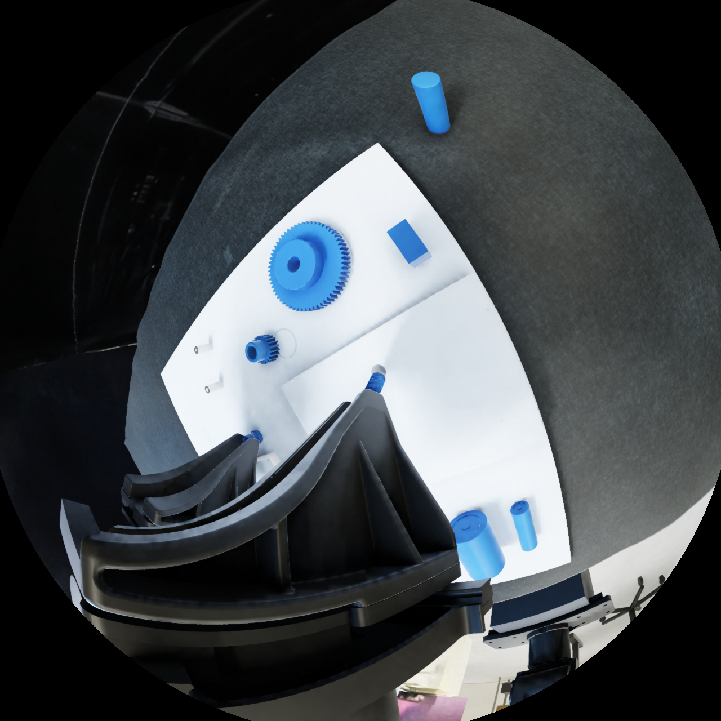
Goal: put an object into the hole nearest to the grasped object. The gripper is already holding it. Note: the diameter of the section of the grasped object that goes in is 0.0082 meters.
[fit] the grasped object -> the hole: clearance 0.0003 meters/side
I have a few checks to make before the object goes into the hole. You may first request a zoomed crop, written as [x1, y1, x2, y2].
[330, 320, 430, 420]
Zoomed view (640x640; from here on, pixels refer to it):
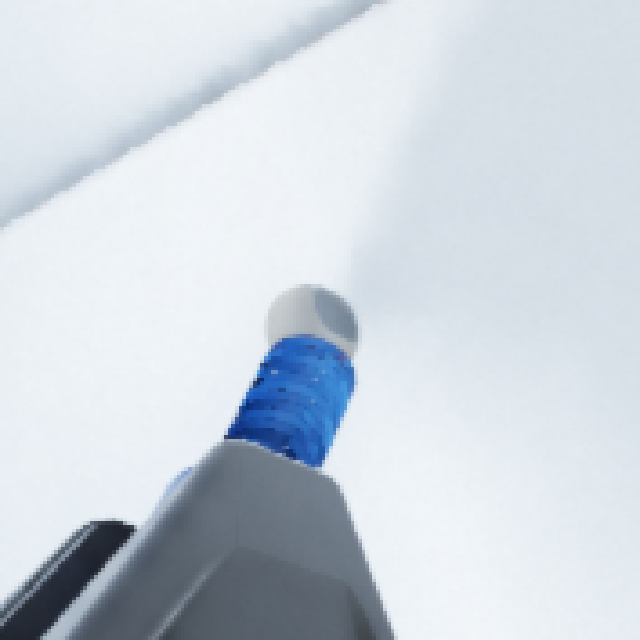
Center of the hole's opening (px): x=311, y=332
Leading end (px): x=310, y=370
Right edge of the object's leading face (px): x=357, y=374
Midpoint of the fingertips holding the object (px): x=198, y=504
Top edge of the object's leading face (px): x=307, y=331
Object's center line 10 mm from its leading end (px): x=278, y=441
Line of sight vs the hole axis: 24°
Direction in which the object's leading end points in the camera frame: [0.32, -0.53, 0.79]
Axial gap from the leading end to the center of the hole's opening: 9.9 mm
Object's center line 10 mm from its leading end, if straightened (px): x=271, y=404
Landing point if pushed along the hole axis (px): x=345, y=341

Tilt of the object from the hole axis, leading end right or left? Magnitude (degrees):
Left, 3°

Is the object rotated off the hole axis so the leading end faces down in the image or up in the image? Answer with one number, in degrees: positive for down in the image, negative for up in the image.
-20

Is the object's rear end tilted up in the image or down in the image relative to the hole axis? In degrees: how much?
Down, 20°
